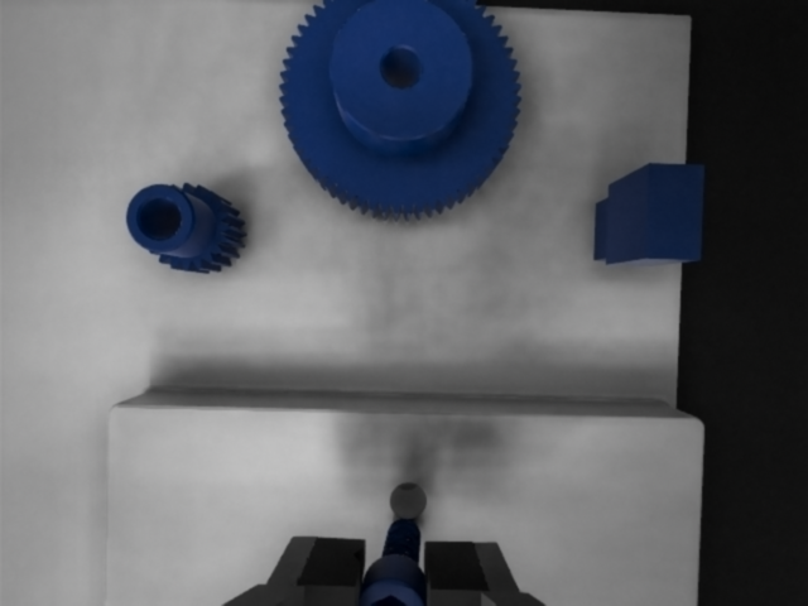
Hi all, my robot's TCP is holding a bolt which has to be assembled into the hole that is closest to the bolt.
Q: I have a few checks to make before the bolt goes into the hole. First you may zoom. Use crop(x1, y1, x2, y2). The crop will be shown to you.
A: crop(270, 426, 450, 606)
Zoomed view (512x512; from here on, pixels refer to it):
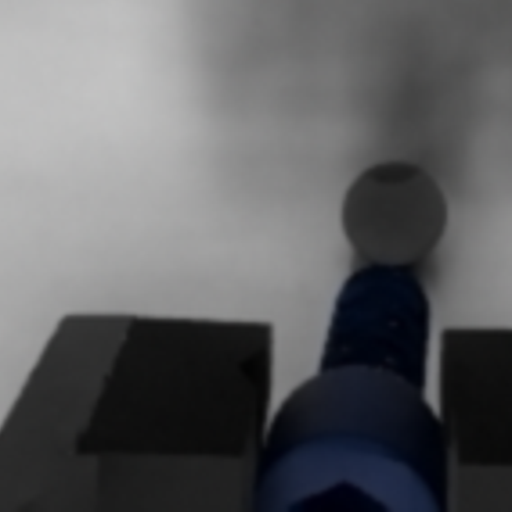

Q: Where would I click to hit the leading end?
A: [382, 310]

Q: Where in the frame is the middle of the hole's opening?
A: [394, 214]

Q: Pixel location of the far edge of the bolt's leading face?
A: [384, 360]

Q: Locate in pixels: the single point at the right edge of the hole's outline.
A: [446, 211]

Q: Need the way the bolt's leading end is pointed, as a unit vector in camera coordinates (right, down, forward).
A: [0.08, 0.09, 0.99]

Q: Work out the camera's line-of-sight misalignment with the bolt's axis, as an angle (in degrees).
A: 27°

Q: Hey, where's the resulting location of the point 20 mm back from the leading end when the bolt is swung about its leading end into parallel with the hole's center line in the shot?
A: [389, 494]

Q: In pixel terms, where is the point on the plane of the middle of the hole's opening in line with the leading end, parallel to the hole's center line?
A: [382, 300]

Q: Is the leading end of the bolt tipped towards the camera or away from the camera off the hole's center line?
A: away

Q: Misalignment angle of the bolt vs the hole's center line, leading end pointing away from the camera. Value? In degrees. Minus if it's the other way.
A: +6

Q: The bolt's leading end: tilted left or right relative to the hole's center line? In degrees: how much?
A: right, 6°

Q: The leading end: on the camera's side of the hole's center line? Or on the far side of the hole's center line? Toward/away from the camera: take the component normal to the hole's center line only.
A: far side

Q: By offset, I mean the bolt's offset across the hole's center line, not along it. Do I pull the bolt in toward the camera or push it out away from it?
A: Pull it in toward the camera, 7.6 mm.
